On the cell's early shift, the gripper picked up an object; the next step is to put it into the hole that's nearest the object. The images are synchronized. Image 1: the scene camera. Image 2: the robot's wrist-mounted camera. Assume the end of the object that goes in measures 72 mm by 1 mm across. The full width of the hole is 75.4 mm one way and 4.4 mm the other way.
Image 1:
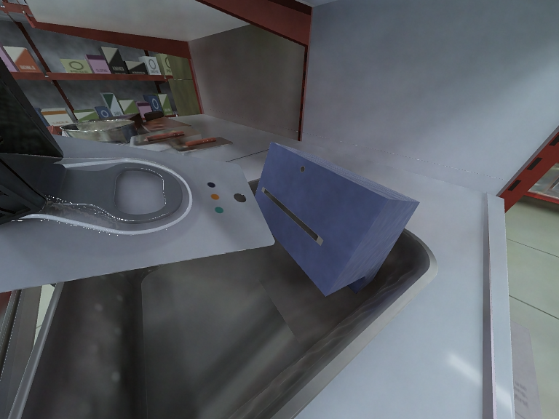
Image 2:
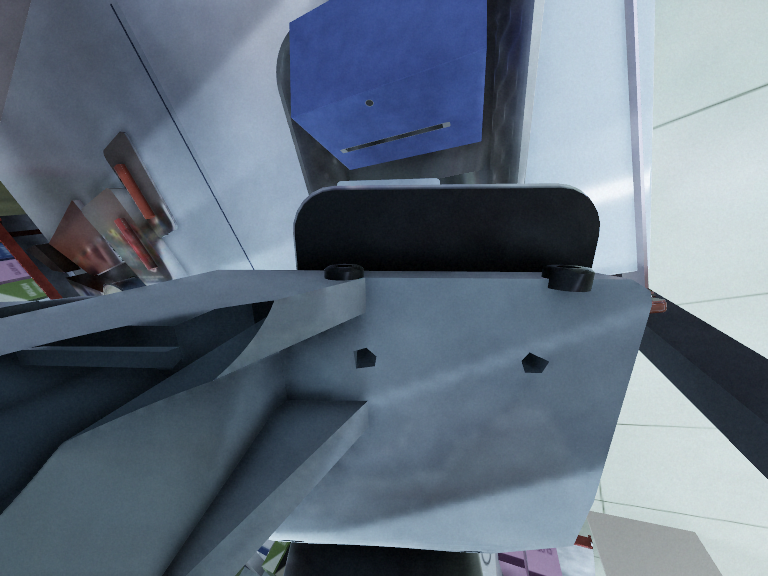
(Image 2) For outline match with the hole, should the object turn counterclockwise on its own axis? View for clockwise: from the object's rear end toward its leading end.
yes

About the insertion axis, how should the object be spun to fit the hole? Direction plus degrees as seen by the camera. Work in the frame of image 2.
CCW 19°

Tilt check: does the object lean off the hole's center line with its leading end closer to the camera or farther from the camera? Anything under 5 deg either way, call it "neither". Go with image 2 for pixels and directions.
neither

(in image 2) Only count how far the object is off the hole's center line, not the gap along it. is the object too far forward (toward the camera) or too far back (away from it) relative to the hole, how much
too far forward, 10.7 mm

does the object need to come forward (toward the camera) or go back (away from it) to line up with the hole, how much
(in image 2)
back, 10.7 mm

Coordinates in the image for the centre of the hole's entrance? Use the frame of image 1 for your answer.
[286, 210]

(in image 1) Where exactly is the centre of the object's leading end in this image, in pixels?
[254, 198]

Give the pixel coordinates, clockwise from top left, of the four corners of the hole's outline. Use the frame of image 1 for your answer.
[265, 188], [318, 236], [315, 241], [263, 192]

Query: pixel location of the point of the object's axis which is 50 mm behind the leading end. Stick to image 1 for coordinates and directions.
[167, 195]

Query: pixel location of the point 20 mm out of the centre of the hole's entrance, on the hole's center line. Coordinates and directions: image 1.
[266, 210]

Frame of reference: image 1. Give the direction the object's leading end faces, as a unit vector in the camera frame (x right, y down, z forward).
[0.78, -0.01, 0.63]

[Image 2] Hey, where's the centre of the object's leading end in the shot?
[387, 179]

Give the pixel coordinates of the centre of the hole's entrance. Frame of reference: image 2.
[390, 139]

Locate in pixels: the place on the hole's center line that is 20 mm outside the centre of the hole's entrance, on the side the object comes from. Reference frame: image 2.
[390, 166]

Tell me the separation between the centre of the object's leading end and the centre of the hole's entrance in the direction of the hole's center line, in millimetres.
34.5 mm

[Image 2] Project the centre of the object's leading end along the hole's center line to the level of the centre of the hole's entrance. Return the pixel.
[387, 129]

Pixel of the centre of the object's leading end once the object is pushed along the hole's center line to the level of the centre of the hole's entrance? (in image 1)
[291, 200]
